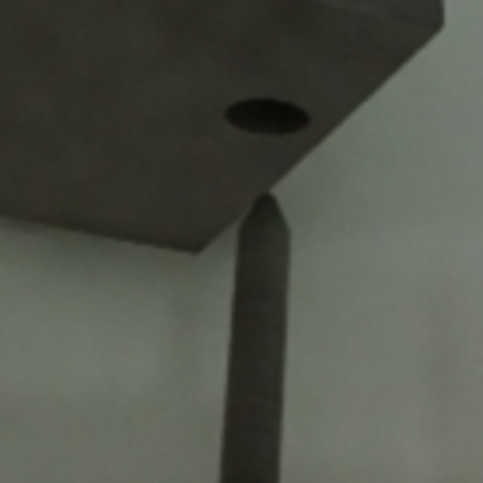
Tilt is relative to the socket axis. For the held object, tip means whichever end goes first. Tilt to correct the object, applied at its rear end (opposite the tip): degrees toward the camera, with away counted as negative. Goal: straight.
-14°

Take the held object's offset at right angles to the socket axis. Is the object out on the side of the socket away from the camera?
No
